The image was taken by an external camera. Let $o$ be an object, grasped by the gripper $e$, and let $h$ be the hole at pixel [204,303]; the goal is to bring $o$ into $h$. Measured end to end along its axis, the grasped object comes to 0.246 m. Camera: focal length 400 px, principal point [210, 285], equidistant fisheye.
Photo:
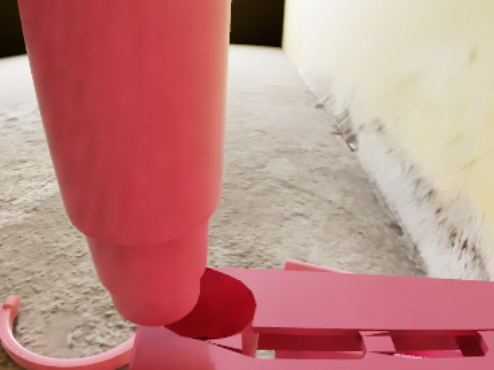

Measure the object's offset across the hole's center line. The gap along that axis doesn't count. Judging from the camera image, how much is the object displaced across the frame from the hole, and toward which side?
10.1 mm toward the left
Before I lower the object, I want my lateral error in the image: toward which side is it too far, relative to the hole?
The left.
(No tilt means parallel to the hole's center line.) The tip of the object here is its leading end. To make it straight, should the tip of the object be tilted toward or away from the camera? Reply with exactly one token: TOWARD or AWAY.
TOWARD
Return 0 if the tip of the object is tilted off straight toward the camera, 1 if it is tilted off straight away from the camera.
1
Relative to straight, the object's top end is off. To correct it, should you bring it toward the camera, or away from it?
away
